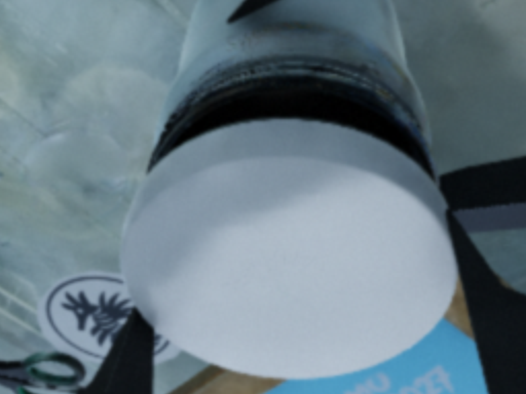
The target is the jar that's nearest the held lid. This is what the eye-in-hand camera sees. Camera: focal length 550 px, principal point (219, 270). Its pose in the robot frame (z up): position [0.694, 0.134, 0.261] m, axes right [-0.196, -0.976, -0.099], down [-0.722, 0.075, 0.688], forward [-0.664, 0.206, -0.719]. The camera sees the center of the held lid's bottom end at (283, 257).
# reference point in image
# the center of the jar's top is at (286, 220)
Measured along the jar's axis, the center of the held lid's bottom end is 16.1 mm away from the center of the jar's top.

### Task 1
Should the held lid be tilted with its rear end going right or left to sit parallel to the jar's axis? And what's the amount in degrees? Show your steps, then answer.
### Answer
Leading end at (283, 257)
10 mm back along its center line: (282, 283)
If it were straight, that would be at (283, 282)
The difference has a component of 1.0 px left
At about 3.83 px/mm, that's 1.0 / 3.83 = 0.3 mm
Its rear end leans asin(0.3 / 10) = 2° that way, so its leading end points right
=> Right, 2°
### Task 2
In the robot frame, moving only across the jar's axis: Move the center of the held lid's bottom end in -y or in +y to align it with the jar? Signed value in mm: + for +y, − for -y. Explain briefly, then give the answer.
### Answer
Move right ≈ 0.7 mm, along [-0.13, -0.99, 0.00]
Move away from the camera ≈ 0.1 mm, along [-0.99, 0.13, 0.00]
y: 0.7 × -0.99 + 0.1 × 0.13 = -0.7 mm
=> -0.7
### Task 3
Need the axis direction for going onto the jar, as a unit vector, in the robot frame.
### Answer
[0.00, 0.00, -1.00]
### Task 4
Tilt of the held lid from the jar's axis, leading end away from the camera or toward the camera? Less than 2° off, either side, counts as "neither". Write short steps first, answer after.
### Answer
Leading end at (283, 257)
10 mm back along its center line: (282, 283)
If it were straight, that would be at (283, 282)
The difference has a component of 1.5 px away from the camera
At about 2.7 px/mm, that's 1.5 / 2.7 = 0.6 mm
Its rear end leans asin(0.6 / 10) = 3° that way, so its leading end points toward the camera
=> Toward
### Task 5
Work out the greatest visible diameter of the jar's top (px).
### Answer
293 px
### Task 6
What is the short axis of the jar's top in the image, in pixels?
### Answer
232 px
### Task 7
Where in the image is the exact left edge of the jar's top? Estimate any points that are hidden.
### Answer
(145, 219)
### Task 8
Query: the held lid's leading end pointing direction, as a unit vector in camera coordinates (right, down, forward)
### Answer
[0.12, -0.73, 0.68]
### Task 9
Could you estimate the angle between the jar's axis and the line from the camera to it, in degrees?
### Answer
38°
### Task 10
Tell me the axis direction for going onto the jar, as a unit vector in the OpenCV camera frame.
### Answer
[0.10, -0.69, 0.72]
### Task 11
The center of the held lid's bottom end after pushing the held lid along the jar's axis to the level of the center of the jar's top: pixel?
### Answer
(284, 220)
